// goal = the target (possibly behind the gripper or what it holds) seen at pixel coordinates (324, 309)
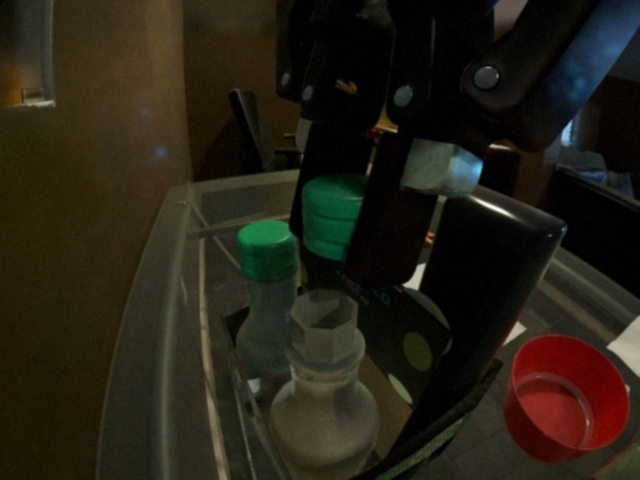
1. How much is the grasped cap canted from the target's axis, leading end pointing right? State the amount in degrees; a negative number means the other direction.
+1
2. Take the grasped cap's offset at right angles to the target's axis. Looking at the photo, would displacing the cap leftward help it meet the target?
Yes
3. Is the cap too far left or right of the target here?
right
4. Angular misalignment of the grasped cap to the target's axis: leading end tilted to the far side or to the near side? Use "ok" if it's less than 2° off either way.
ok
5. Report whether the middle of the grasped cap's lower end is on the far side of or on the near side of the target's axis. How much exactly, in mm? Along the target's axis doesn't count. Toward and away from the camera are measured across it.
Far side, 12.4 mm
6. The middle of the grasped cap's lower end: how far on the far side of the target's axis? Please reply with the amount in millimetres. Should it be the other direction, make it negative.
+12.4
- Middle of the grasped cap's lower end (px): (346, 238)
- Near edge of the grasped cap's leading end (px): (347, 261)
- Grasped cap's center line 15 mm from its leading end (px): (348, 190)
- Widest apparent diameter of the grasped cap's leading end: 87 px
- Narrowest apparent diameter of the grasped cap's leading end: 41 px
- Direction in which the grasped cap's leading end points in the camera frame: [0.02, 0.88, 0.47]
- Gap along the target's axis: 16.6 mm
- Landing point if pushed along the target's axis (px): (344, 284)
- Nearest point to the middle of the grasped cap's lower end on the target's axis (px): (324, 260)
